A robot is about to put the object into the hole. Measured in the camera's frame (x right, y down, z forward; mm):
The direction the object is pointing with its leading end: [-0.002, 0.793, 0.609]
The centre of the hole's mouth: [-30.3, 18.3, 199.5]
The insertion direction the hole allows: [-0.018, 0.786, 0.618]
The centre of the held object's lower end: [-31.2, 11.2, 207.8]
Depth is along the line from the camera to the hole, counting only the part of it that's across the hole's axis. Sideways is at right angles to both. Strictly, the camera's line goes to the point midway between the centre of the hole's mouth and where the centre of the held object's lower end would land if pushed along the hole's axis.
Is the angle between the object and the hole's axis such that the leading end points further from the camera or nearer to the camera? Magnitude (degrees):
1 deg nearer

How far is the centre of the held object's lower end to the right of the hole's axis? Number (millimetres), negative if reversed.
1.1

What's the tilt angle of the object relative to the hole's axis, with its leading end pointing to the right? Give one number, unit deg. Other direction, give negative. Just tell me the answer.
1

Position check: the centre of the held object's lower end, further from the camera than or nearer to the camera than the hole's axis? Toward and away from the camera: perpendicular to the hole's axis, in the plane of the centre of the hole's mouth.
Further
